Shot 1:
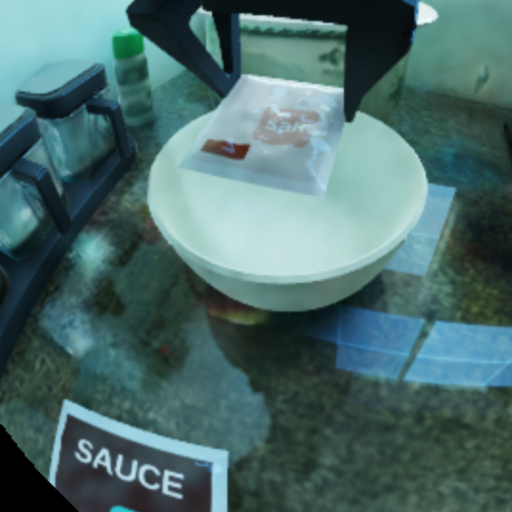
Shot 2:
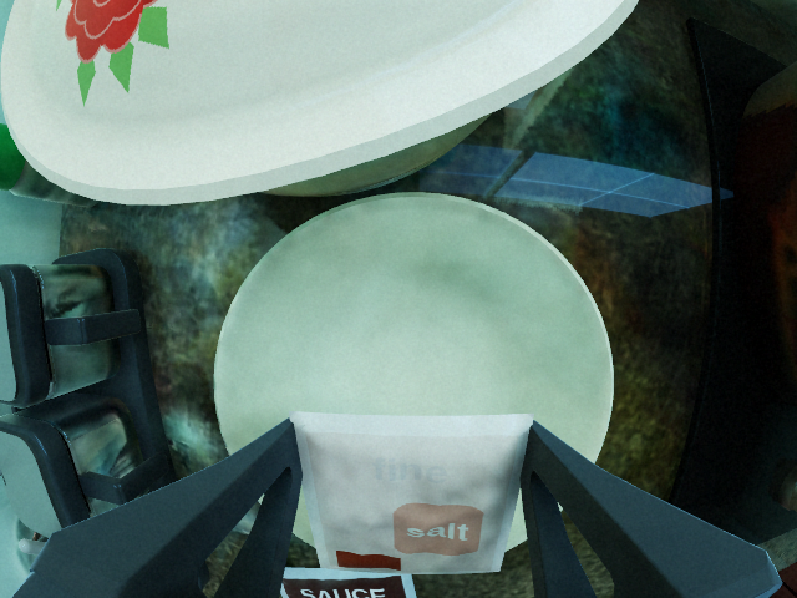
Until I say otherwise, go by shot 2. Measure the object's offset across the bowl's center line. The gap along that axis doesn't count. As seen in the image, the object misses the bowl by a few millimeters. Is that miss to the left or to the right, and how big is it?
To the right, 0.9 mm

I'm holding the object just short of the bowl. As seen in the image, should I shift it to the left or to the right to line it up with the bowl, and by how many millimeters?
To the left, 0.9 mm

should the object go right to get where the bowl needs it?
no

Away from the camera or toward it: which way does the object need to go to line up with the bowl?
toward

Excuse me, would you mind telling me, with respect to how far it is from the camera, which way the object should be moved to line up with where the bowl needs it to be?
Nearer the camera

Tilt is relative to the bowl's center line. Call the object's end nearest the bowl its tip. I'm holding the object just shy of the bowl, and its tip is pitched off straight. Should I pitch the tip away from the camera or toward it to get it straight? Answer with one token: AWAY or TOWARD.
AWAY

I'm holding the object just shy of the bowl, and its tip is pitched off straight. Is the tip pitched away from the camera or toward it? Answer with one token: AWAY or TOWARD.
TOWARD
